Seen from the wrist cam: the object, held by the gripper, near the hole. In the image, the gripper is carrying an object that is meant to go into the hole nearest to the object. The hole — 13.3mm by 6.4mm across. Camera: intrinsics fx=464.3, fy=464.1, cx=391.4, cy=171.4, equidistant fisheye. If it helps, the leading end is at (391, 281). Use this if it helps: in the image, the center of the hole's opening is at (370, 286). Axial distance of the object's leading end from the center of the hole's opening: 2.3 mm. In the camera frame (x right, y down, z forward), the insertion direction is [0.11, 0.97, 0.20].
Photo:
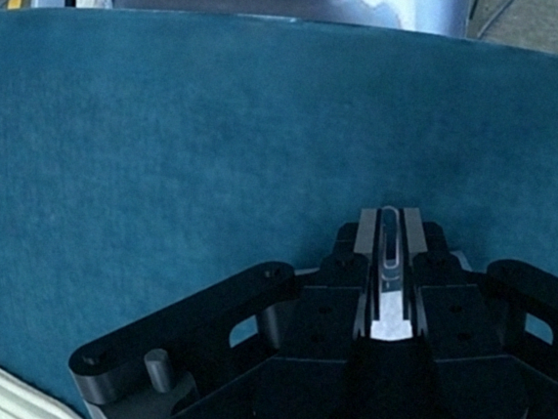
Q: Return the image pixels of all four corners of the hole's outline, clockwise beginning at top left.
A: (353, 285), (388, 281), (389, 288), (352, 292)

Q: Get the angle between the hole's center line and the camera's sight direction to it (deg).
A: 65

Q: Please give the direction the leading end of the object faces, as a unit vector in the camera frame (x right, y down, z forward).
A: [0.01, 0.98, 0.18]

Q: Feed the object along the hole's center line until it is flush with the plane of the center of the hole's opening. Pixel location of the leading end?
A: (391, 286)

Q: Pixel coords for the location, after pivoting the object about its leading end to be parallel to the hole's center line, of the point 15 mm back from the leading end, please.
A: (386, 242)

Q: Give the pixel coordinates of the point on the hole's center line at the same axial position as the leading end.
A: (370, 281)

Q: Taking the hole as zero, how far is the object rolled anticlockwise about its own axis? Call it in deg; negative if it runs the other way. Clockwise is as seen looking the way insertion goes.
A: 4

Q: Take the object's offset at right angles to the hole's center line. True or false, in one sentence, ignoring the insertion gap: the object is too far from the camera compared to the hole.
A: False, it is not too far from the camera.

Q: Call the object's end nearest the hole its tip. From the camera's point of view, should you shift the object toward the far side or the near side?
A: The far side
